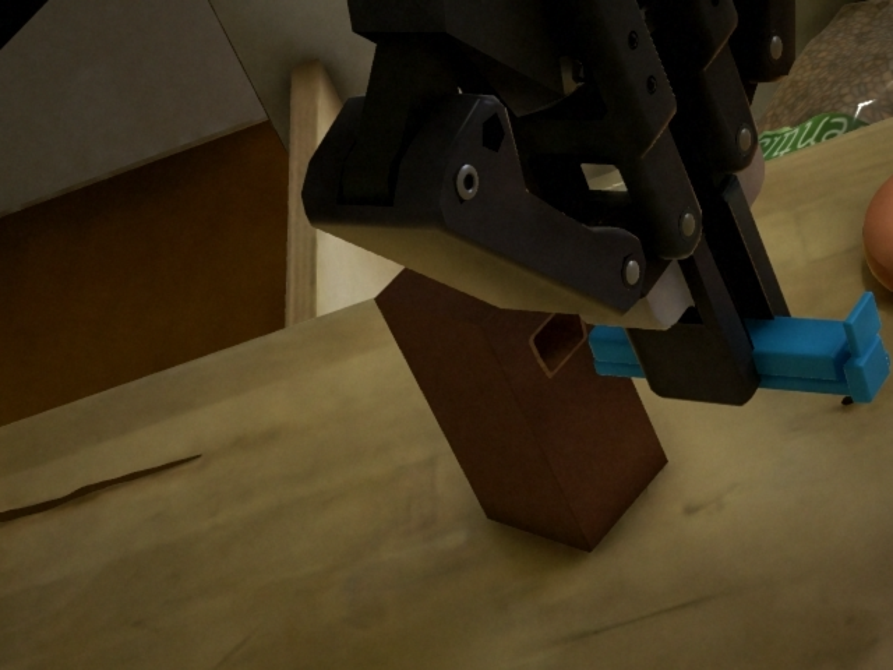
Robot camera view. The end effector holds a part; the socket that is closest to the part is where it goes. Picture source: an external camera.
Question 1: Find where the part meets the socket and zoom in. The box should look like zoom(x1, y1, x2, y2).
zoom(533, 160, 893, 520)
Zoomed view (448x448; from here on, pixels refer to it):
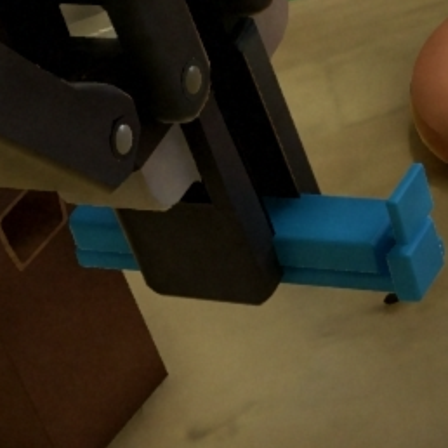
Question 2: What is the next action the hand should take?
Tilt the part's back end 8° toward the bottom of the picture and 7° nearer to the camera, pivoting on its leading end. Roll it 6° anticlockwise, as seen from its back end. Move the part 1.3 mm toward the bottom of the picture and 3.3 mm nearer to the camera. Then push it straight in.
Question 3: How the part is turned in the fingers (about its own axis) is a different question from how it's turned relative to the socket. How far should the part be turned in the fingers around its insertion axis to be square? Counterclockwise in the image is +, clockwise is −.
5°
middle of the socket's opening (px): [33, 218]
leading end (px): [87, 223]
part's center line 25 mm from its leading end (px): [227, 233]
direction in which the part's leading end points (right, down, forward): [-0.80, -0.06, 0.60]
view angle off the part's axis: 57°
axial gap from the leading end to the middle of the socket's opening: 8.0 mm
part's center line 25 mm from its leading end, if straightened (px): [212, 254]
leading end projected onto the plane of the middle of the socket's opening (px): [49, 214]
